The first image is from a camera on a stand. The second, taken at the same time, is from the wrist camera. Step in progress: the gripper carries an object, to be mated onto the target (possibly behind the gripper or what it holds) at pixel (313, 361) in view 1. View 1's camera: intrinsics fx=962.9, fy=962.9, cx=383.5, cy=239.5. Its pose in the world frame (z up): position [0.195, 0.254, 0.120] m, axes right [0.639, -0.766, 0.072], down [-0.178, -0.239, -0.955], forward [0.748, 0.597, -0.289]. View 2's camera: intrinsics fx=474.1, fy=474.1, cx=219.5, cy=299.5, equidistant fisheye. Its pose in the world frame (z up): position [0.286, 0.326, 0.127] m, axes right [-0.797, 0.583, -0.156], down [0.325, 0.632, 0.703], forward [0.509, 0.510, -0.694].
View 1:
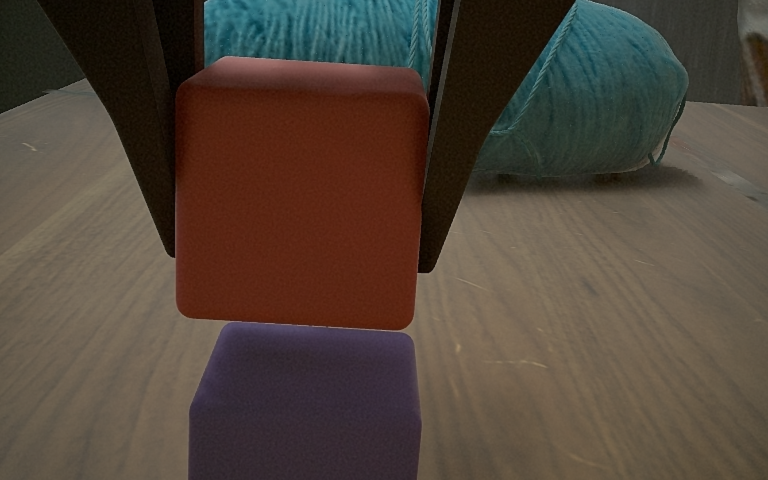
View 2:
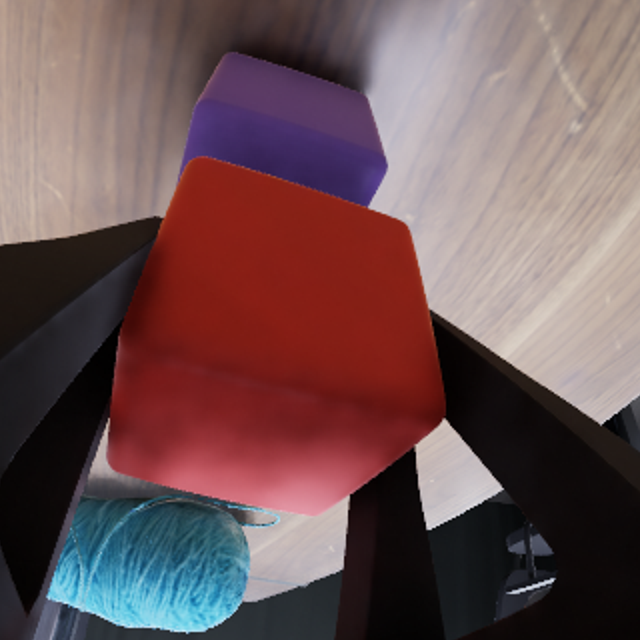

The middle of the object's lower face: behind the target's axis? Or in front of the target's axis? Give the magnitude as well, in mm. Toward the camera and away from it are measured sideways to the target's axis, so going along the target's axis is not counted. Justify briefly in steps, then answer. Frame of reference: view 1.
View 1: leading end at [302, 289], target at [313, 361]
View 2: leading end at [271, 265], target at [266, 213]
Let g be the gap along the axis, d the offset away from view 1's camera, and s the offset to the right in view 1
s ≈ -2.7 mm
In view 1 it looks 13.7 mm out along the axis: 0.91 g + 0.41 d = 13.7
In view 2 it looks 10.1 mm out along the axis: 0.57 g + 0.81 d - 0.11 s = 10.1
Solving: g = 14.1 mm, d = 2.2 mm
Final answer: behind, 2.2 mm
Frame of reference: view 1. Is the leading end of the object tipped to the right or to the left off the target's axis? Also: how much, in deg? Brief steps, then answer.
Leading end at [302, 289]
30 mm back along its center line: [309, 136]
If it were straight, that would be at [310, 136]
The difference has a component of 1.5 px to the left
At about 5.45 px/mm, that's 1.5 / 5.45 = 0.3 mm
Its back end leans asin(0.3 / 30) = 1° that way, so its leading end points to the right
Final answer: right, 1°
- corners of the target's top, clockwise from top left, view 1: [225, 317], [412, 329], [420, 416], [190, 402]
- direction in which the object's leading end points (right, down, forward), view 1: [-0.06, 0.96, 0.29]
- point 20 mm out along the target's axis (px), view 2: [258, 274]
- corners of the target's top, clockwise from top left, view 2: [196, 104], [391, 167], [319, 299], [163, 254]
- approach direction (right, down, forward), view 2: [0.16, -0.70, 0.69]
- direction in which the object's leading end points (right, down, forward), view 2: [0.15, -0.71, 0.69]
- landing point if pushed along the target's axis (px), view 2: [276, 224]
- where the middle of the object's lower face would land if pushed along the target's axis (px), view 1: [299, 356]
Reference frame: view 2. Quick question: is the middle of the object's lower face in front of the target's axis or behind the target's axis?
behind
